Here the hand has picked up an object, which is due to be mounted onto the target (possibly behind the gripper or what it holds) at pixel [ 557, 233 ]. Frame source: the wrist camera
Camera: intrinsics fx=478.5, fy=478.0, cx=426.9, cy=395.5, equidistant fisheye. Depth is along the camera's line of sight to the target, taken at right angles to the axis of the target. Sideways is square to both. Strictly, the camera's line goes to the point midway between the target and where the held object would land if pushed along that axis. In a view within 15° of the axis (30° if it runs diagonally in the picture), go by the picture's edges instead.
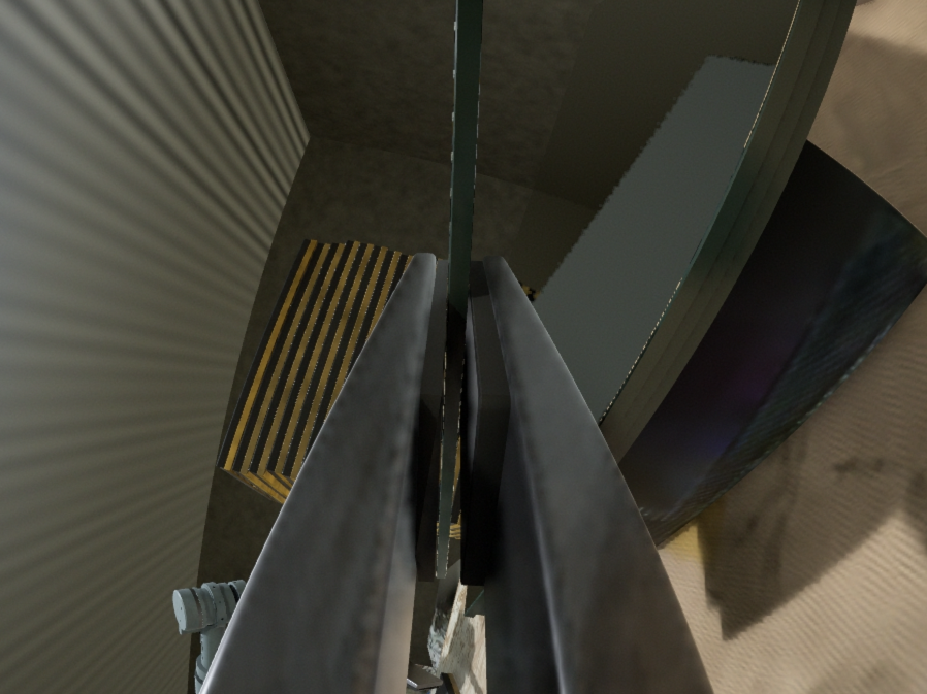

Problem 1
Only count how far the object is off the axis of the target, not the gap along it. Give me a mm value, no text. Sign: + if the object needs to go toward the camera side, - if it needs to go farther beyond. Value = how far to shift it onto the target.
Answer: 7
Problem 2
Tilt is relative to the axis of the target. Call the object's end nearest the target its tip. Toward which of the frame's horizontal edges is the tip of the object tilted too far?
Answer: Toward the top edge
